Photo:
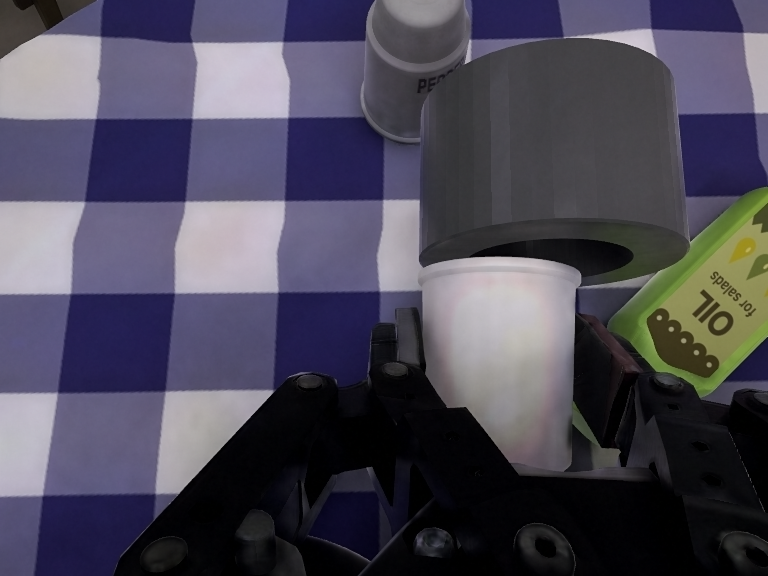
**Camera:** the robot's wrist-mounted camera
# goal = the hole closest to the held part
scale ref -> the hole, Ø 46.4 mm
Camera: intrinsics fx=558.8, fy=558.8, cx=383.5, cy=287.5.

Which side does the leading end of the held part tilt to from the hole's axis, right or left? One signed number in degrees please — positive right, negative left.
1.4
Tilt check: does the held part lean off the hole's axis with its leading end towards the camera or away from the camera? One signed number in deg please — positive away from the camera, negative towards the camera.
-1.0
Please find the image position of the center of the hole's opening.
(545, 262)
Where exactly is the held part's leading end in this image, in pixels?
(497, 276)
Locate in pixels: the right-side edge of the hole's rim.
(632, 259)
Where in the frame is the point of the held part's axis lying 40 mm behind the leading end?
(495, 418)
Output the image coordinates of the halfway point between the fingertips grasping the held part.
(488, 335)
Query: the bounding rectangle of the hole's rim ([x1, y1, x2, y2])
[465, 238, 633, 280]
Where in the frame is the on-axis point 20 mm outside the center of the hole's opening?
(548, 331)
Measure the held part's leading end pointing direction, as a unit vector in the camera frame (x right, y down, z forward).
[0.05, -0.98, 0.19]
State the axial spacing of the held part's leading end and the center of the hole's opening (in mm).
4.2 mm
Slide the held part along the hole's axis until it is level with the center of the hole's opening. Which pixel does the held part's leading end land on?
(496, 262)
